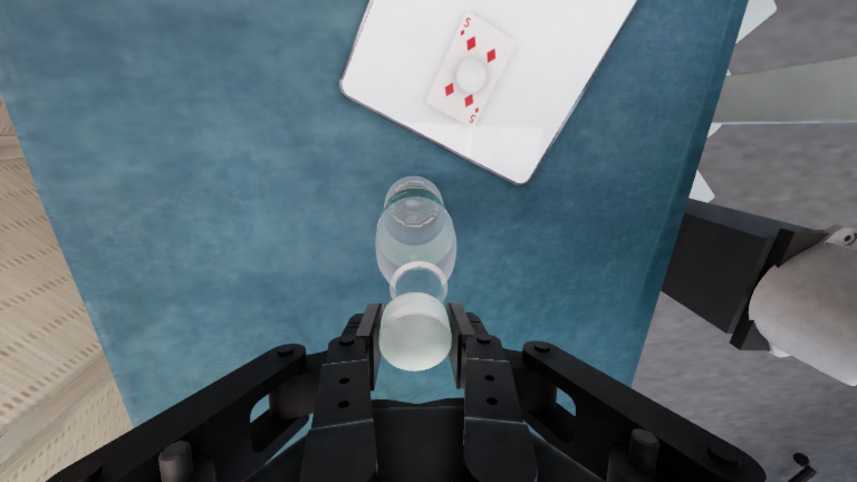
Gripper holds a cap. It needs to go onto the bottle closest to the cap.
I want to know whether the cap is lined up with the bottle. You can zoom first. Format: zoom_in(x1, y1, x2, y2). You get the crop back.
zoom_in(340, 250, 460, 370)
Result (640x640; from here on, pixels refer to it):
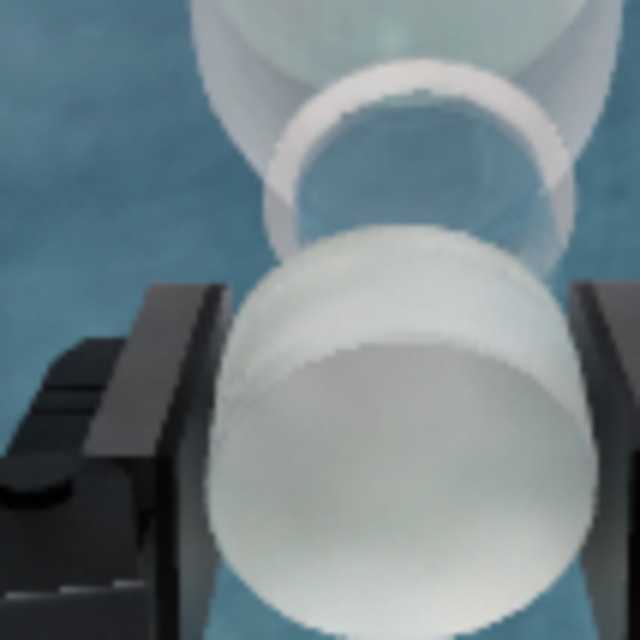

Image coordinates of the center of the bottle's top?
[425, 292]

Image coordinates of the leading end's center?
[399, 370]

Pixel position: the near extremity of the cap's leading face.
[393, 222]

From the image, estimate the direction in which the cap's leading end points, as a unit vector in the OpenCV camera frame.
[-0.06, -0.40, 0.91]

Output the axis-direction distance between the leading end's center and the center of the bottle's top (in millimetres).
7

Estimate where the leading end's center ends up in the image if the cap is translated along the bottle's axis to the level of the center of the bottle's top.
[398, 328]

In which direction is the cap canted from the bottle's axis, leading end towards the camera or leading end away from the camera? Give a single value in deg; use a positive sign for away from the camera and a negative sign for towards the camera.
-4.2

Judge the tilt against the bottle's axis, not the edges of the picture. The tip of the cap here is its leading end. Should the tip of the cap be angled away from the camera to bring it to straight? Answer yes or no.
yes

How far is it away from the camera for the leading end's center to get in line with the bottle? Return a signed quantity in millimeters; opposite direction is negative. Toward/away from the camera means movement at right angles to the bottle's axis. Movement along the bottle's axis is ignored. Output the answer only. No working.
-4

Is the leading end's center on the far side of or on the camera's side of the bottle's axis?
far side
